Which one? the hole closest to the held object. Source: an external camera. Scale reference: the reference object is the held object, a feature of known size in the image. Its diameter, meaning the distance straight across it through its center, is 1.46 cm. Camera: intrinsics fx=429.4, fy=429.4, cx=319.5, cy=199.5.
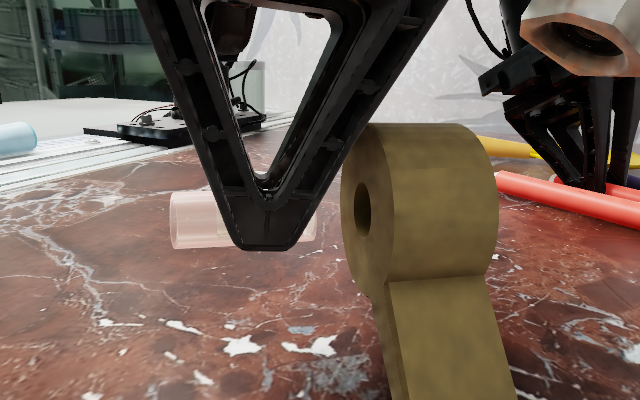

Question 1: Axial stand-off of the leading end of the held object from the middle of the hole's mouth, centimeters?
1.3 cm
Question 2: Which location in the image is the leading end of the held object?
(311, 214)
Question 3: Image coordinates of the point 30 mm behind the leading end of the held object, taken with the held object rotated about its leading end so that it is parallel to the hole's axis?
(196, 219)
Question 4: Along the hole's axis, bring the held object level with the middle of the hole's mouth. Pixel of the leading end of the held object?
(358, 212)
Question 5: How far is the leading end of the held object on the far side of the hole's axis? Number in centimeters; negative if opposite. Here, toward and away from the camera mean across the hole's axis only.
0.3
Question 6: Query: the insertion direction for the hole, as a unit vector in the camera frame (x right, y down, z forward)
[0.98, -0.03, 0.21]
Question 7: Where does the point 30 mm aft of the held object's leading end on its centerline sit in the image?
(196, 219)
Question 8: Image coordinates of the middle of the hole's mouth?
(361, 210)
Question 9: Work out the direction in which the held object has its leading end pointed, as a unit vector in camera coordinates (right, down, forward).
[0.98, -0.03, 0.20]
